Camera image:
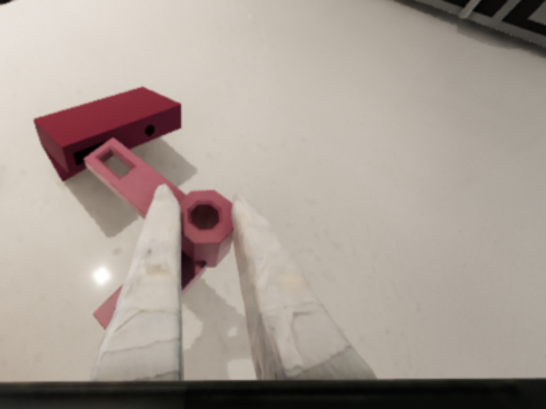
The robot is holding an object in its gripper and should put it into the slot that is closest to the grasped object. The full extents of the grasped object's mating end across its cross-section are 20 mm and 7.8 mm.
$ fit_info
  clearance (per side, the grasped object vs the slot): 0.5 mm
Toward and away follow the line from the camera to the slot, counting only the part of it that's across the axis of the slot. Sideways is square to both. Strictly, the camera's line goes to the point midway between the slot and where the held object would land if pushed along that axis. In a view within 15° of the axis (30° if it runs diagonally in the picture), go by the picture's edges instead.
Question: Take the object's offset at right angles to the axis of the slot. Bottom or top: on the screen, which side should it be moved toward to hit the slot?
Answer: bottom

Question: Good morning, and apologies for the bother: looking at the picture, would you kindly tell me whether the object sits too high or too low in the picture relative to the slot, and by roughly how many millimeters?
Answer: Too high, by 3.6 mm

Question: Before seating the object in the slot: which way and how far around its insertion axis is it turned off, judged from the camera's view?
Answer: counterclockwise 13.8°

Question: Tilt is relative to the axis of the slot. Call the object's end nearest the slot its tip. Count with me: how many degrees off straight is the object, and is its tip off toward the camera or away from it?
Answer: 13.8 degrees, toward the camera.

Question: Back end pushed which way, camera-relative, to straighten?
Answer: Toward the camera.

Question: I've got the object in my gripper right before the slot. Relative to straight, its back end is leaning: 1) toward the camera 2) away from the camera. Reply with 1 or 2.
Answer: 2

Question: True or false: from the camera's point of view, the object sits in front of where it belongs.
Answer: True

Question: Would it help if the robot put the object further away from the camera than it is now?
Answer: Yes
